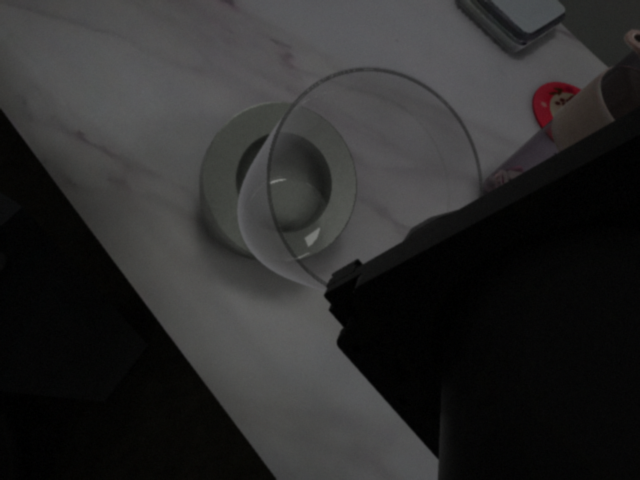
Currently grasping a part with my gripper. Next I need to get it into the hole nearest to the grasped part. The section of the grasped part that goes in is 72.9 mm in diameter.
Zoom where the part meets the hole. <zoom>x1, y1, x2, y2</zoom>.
<zoom>160, 80, 500, 420</zoom>
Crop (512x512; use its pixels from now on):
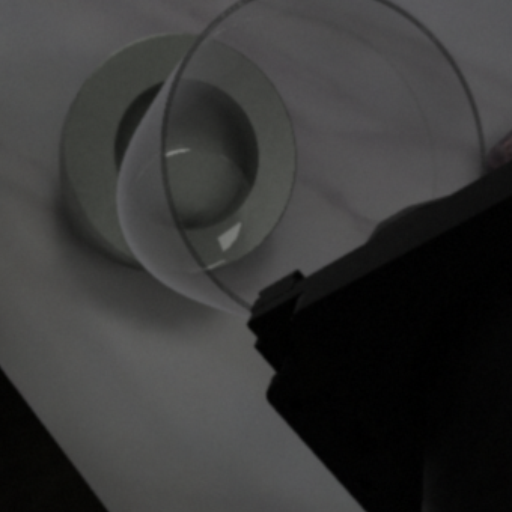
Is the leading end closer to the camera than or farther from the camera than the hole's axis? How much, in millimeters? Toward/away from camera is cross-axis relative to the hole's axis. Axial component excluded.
7 mm closer
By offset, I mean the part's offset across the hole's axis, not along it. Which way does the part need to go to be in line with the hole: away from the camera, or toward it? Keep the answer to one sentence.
It needs to go away from the camera.
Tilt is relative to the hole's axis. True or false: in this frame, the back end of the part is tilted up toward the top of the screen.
True
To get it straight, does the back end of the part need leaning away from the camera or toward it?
Away from the camera
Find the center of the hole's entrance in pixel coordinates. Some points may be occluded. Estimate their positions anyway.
(189, 154)
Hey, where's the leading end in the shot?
(191, 208)
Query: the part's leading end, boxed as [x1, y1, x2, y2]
[125, 143, 252, 273]
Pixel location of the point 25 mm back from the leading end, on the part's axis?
(203, 204)
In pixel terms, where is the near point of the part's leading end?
(126, 222)
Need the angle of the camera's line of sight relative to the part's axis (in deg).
14
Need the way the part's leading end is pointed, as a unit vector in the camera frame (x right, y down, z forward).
[-0.30, 0.03, 0.95]
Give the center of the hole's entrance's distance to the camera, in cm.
30.7 cm
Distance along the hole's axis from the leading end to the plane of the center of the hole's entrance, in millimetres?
8 mm
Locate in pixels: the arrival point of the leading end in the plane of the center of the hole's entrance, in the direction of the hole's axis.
(186, 208)
